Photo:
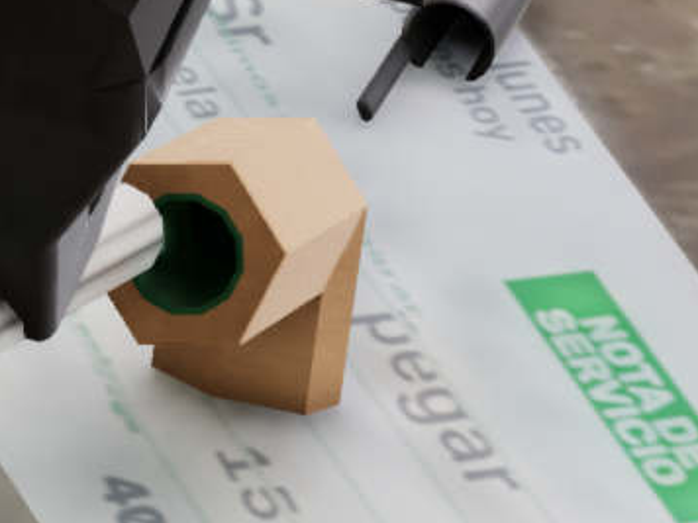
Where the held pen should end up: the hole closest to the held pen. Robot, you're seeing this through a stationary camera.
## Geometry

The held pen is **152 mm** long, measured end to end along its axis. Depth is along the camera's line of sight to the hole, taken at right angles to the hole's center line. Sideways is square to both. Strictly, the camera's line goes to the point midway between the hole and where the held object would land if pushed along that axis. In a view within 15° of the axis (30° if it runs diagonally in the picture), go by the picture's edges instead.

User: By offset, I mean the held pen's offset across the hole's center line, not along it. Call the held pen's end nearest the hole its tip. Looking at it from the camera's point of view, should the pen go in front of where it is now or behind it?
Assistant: front

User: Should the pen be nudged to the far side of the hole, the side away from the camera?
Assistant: No

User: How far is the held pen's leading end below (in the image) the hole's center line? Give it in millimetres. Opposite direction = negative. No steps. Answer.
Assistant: -5.4

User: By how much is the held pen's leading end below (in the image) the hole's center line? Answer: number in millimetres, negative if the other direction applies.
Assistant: -5.4

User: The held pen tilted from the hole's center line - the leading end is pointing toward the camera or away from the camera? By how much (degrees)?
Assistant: 0°

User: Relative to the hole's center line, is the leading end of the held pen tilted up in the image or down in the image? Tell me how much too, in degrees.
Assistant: 0°
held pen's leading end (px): x=115, y=231
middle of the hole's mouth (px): x=183, y=254
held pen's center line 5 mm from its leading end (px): x=102, y=238
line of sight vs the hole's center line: 17°
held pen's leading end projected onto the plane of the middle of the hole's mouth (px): x=136, y=220
